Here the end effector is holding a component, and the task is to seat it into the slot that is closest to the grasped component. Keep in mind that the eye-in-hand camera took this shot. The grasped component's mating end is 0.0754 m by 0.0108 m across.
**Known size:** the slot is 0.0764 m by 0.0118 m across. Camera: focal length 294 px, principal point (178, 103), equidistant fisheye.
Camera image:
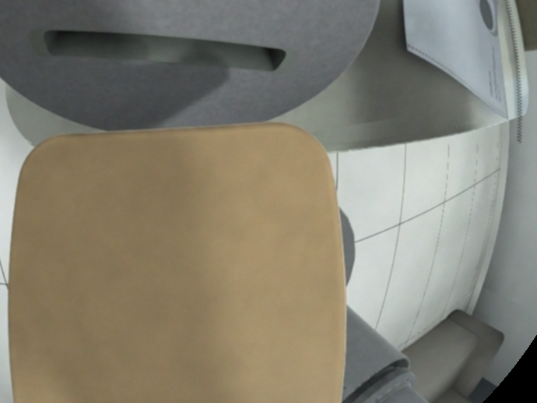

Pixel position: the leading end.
(165, 133)

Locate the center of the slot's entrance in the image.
(167, 49)

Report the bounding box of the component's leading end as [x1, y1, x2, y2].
[50, 117, 292, 143]

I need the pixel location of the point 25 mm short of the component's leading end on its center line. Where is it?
(164, 239)

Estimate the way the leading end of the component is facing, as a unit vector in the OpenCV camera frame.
[0.00, -0.88, 0.47]

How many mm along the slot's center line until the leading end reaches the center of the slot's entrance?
29.1 mm

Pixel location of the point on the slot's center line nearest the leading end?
(166, 138)

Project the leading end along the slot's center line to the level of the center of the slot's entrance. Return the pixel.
(166, 42)

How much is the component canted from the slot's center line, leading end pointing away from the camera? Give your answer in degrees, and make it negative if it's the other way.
-3

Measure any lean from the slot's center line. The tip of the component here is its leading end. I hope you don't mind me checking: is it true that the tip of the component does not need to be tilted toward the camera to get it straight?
Yes

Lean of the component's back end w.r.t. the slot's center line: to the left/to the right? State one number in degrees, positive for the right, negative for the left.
0

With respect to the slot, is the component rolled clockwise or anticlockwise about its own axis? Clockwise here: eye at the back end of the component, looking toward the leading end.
Anticlockwise

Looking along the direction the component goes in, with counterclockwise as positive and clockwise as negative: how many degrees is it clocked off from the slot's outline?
16°

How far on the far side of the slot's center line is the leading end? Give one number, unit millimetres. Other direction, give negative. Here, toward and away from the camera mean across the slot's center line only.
-3.4

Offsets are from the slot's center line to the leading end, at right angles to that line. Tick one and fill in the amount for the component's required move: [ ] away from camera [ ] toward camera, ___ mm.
Away from camera, 3.4 mm

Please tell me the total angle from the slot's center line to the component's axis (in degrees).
3
